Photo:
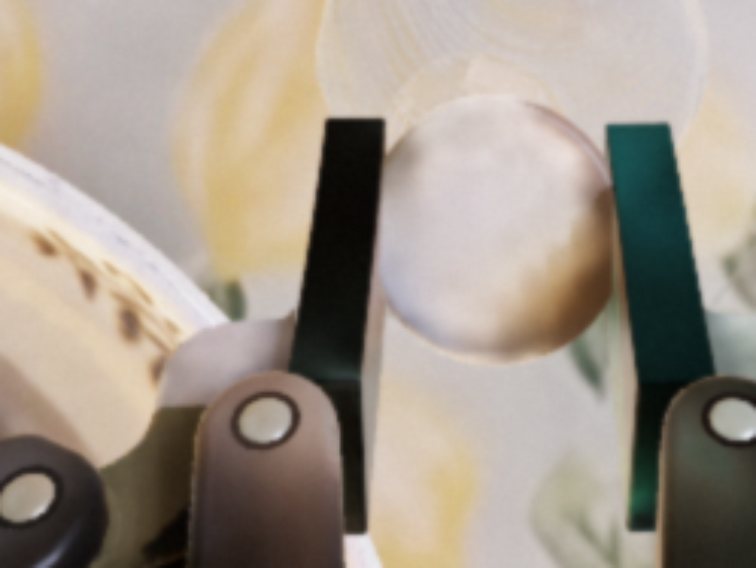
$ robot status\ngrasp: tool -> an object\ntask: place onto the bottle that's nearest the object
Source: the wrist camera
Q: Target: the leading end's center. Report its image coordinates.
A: (494, 216)
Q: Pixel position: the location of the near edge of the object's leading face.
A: (524, 95)
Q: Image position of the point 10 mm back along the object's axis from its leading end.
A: (496, 227)
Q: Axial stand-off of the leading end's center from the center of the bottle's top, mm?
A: 5.8 mm
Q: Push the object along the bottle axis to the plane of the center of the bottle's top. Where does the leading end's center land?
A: (498, 197)
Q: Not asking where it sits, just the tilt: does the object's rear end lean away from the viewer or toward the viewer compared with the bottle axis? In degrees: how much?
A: toward, 16.0°
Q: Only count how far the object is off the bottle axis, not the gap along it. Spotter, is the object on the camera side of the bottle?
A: No
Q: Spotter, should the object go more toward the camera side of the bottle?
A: Yes
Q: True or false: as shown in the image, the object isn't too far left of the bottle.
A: True
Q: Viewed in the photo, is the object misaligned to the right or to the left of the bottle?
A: Right
